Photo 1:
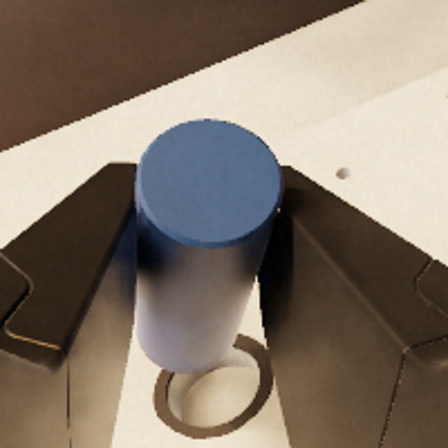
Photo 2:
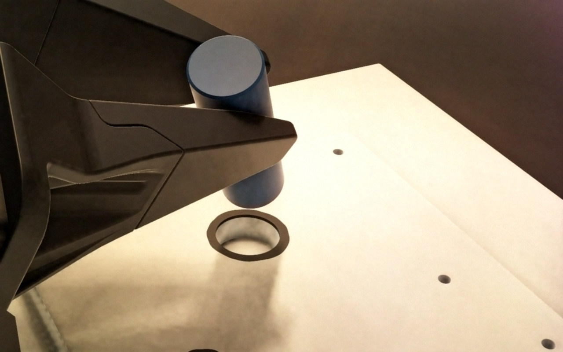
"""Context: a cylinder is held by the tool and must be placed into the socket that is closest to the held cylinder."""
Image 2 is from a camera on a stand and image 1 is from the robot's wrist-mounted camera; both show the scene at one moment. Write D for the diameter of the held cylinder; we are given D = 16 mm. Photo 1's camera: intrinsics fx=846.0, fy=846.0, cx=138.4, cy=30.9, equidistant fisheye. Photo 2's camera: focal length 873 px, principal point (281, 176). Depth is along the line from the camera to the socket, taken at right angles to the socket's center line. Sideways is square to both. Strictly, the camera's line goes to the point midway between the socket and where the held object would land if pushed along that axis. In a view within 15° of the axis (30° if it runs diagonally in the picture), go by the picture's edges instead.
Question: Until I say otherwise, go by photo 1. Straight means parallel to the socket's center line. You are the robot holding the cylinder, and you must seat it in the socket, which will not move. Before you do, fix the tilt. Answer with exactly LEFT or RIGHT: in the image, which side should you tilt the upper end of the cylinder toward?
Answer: LEFT
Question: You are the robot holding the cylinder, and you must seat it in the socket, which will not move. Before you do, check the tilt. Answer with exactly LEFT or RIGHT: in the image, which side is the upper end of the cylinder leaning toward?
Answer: RIGHT
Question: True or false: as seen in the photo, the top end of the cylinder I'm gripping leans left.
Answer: False
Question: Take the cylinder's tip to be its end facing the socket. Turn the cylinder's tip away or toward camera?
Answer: toward
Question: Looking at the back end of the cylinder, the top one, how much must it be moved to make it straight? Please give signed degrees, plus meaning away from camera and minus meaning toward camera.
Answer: +25°
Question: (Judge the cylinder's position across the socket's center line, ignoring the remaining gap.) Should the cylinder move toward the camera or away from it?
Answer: away
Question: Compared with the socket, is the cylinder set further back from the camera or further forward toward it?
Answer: Further forward
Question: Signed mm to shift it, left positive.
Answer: 1.3 mm
